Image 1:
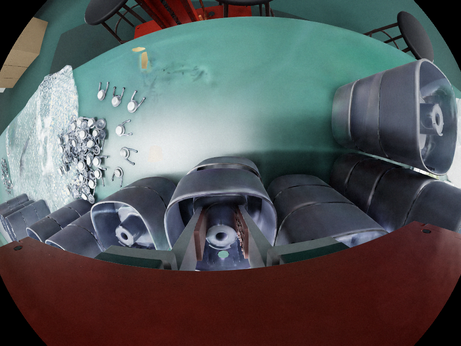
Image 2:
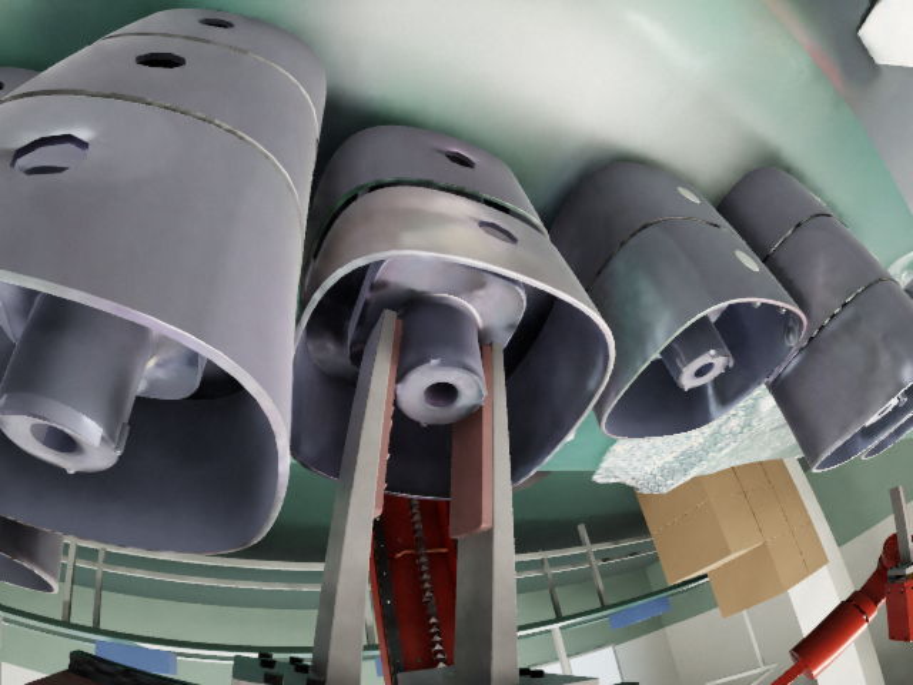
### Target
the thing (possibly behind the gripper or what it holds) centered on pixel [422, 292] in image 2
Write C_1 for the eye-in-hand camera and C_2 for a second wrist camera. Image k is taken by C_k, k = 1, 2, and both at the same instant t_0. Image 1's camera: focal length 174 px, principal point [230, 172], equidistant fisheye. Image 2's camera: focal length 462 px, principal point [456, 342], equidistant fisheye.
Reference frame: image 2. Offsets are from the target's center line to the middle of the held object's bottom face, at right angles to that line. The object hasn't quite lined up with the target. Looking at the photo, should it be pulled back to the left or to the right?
It should be pulled back to the left.

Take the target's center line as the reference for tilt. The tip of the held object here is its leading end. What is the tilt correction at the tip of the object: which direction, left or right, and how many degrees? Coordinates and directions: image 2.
Left, 2°

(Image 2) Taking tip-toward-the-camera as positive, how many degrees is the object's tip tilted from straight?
-12 degrees

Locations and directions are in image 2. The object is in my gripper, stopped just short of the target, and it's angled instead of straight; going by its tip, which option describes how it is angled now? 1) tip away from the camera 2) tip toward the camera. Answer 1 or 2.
1

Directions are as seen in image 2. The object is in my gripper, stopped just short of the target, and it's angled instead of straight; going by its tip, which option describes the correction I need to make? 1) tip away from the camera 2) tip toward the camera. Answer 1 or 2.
2
